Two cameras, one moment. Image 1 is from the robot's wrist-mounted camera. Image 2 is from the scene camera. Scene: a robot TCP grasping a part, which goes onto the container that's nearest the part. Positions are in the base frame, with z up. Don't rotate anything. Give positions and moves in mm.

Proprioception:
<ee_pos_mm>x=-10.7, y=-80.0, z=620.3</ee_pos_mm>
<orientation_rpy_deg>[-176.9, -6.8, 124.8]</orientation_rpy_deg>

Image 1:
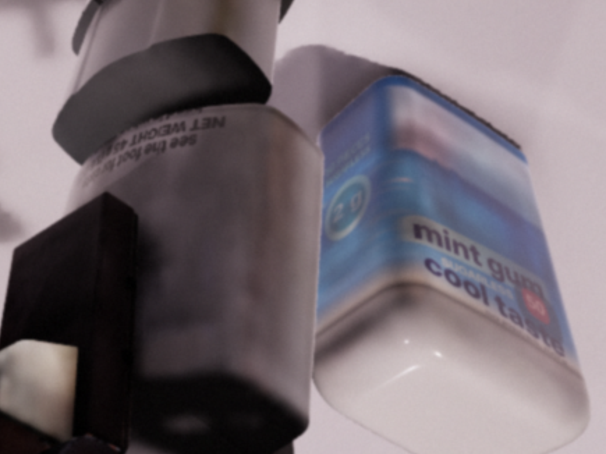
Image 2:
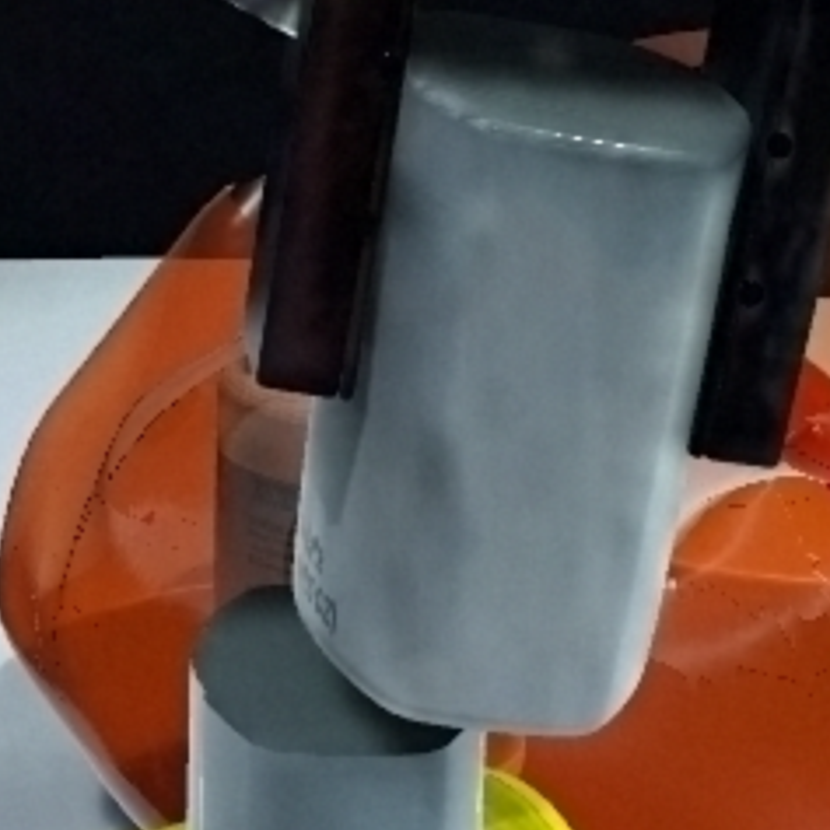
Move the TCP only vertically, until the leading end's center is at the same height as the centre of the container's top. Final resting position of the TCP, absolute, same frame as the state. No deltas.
x=-10.7, y=-80.0, z=614.9
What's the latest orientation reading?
[-176.9, -6.8, 124.8]
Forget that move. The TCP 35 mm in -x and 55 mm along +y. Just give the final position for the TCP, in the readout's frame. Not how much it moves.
x=-45.7, y=-25.0, z=620.3
